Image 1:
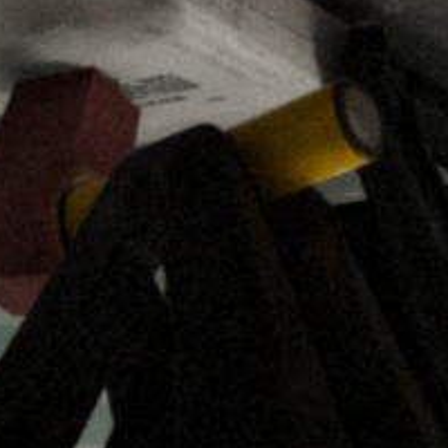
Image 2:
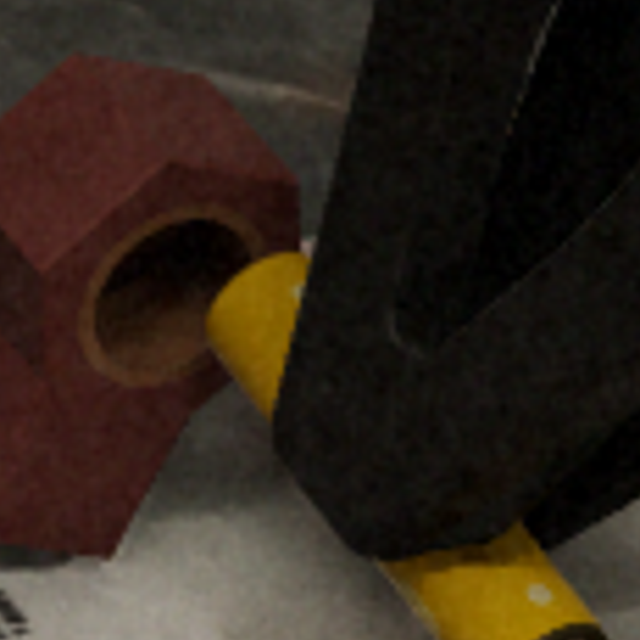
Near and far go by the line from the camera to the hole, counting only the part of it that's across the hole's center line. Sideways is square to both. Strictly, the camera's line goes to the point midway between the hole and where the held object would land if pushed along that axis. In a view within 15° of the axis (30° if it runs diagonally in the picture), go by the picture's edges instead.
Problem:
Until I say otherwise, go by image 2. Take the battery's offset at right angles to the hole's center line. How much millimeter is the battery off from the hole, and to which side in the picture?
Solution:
5 mm to the right
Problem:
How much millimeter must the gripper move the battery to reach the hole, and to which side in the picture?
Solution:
5 mm to the left
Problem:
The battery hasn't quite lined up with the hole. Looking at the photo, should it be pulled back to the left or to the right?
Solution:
It should be pulled back to the left.
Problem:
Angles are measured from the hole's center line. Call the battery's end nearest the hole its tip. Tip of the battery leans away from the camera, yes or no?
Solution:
No
